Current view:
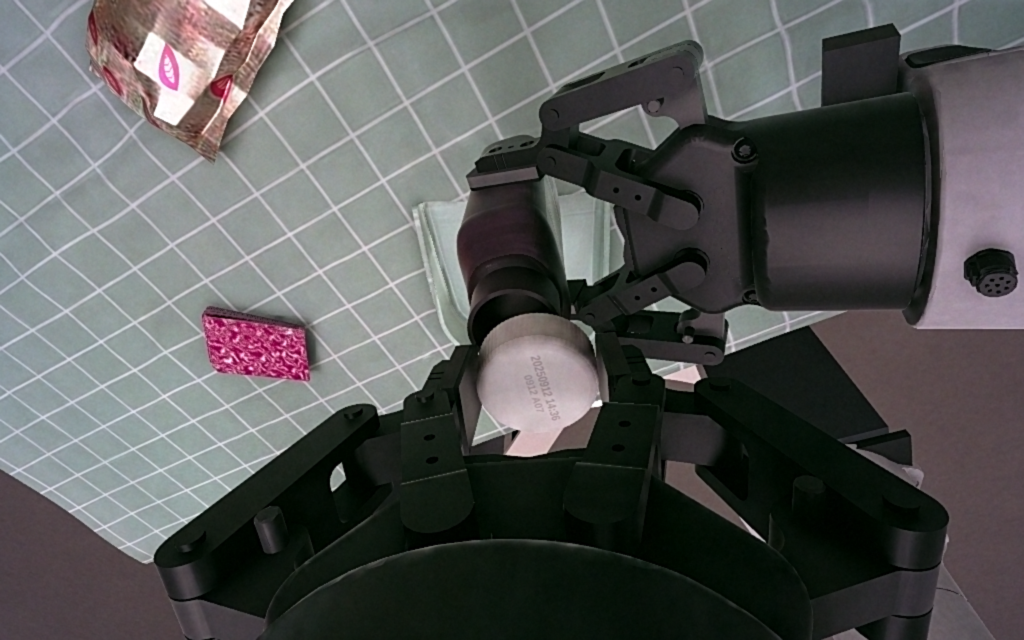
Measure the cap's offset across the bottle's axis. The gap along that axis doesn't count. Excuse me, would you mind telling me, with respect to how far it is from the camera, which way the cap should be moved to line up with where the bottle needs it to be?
Nearer the camera
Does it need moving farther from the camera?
No.
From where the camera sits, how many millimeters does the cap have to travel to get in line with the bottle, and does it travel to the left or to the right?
8.5 mm, to the left
